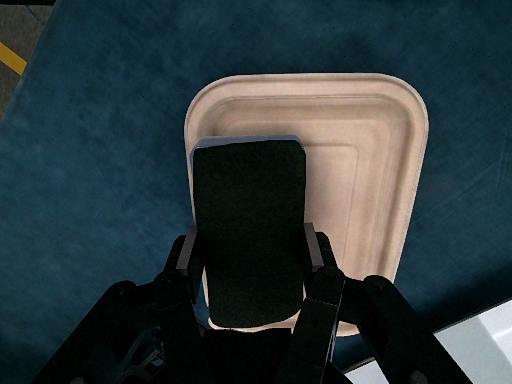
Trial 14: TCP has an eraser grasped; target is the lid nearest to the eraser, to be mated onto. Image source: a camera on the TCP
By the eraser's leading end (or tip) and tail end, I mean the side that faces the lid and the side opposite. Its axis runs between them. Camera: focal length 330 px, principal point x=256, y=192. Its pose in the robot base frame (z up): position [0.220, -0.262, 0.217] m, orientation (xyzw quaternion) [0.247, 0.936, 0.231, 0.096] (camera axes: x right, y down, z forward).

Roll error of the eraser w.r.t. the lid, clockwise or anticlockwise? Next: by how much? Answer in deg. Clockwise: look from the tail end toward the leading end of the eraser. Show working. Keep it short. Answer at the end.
Across its leading end, its midline runs from x=205, y=224 to x=298, y=222
Matched to the lid, that would run from x=205, y=223 to x=298, y=223
So it's rolled about 1° anticlockwise
Answer: Anticlockwise, 1°
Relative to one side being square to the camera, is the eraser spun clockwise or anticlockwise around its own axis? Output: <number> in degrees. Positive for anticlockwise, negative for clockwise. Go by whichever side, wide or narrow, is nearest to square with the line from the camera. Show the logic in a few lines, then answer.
Across its leading end, its midline runs from x=205, y=224 to x=298, y=222
Square to the camera, that would run from x=205, y=222 to x=298, y=225
So it's rolled about 4° anticlockwise
Answer: 4
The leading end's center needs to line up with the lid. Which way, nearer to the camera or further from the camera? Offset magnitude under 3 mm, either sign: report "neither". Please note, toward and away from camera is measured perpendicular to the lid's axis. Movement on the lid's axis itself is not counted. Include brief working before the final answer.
Leading end at x=251, y=223, lid at x=298, y=237
Gap along the axis ≈ 1.7 mm
Pushed straight on, it lands at x=252, y=222
Its miss has a component of 13.8 px nearer to the camera
Scale that way ≈ 1.4 px/mm
Offset = 13.8 / 1.4 = 9.9 mm
Answer: Further
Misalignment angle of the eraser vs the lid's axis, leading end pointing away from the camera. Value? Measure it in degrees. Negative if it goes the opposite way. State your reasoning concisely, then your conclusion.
If it were straight, the eraser would be seen about 34° from end-on
It's seen about 34° from end-on
Its tail end leans 34 - 34 = 0°
Answer: 0
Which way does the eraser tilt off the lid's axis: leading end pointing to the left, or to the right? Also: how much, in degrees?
Left, 3°
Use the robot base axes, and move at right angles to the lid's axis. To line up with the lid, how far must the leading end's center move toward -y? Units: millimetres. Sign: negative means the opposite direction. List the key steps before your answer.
Move to the right ≈ 27.5 mm, along [-0.87, 0.50, 0.00]
Move further from the camera ≈ 9.9 mm, along [0.50, 0.87, 0.00]
y: 27.5 × 0.5 + 9.9 × 0.87 = 22.4 mm
Answer: -22.4
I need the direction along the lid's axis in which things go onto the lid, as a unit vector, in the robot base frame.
[0.00, 0.00, -1.00]
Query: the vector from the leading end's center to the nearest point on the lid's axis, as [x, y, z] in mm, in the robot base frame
[-18.9, 22.3, 0.0]
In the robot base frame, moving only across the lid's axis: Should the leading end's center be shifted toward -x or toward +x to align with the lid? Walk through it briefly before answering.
Move to the right ≈ 27.5 mm, along [-0.87, 0.50, 0.00]
Move further from the camera ≈ 9.9 mm, along [0.50, 0.87, 0.00]
x: 27.5 × -0.87 + 9.9 × 0.5 = -19.0 mm
Answer: -x
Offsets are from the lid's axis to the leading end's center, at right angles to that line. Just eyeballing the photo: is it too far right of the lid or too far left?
It's too far left.
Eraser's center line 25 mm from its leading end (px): x=251, y=251
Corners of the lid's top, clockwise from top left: x=248, y=144, x=361, y=146, x=337, y=308, x=252, y=304
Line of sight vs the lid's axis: 37°
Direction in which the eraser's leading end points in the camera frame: [0.01, -0.48, 0.88]
